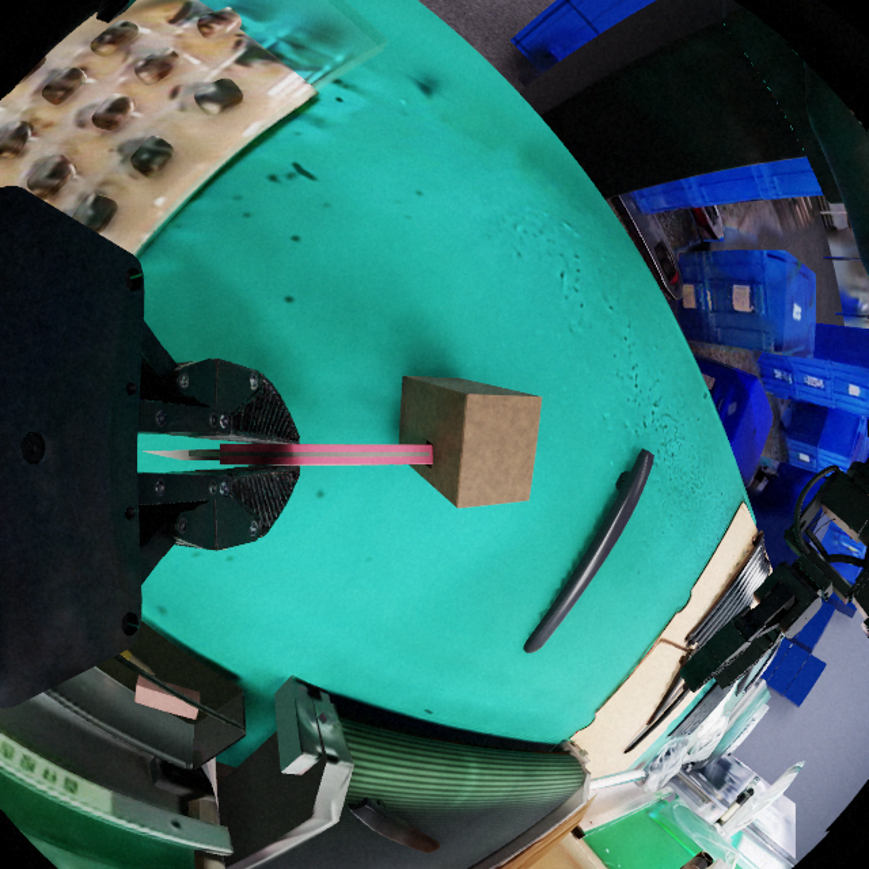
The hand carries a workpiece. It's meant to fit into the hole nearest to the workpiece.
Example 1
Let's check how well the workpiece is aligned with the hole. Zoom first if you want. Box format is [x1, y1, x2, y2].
[350, 390, 490, 530]
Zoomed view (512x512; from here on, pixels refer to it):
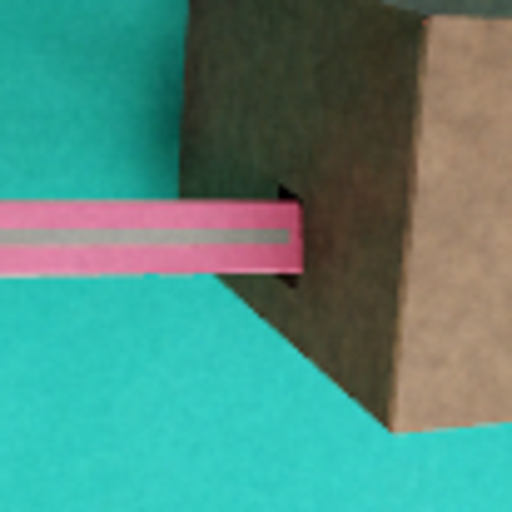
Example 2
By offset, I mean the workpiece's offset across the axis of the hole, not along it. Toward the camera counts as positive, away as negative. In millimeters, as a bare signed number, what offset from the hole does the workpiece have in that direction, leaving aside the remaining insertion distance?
5.3
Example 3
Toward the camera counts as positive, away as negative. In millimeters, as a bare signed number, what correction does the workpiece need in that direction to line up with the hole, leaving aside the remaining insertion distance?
-5.3
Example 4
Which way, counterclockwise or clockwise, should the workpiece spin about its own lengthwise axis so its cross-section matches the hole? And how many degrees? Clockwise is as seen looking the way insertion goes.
Can't tell exactly from this view: somewhere between 27° clockwise and 6° counterclockwise. A closer look or another angle would help.
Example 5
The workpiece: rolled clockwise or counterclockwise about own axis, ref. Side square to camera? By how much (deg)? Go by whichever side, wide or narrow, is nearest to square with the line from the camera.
Unclear from this view: somewhere between 18° clockwise and 15° counterclockwise. I'd look again from closer, or from another side.
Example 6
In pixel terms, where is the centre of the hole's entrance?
[287, 237]
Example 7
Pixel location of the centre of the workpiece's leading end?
[295, 237]
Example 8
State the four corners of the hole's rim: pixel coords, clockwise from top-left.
[278, 183], [303, 199], [296, 293], [272, 273]
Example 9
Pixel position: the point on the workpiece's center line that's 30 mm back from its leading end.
[97, 238]
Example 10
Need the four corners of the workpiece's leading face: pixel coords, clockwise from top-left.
[287, 203], [302, 200], [303, 271], [288, 272]
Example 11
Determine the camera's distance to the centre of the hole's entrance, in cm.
22.7 cm
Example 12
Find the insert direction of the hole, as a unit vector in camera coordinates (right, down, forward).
[0.93, -0.01, 0.38]
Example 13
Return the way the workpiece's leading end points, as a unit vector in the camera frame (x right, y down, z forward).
[0.93, 0.01, 0.37]
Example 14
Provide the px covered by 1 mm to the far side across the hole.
2.4
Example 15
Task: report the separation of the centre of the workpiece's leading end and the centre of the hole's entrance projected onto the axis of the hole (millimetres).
0.9 mm
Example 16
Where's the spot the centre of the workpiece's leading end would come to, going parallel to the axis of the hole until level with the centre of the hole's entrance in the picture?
[300, 236]
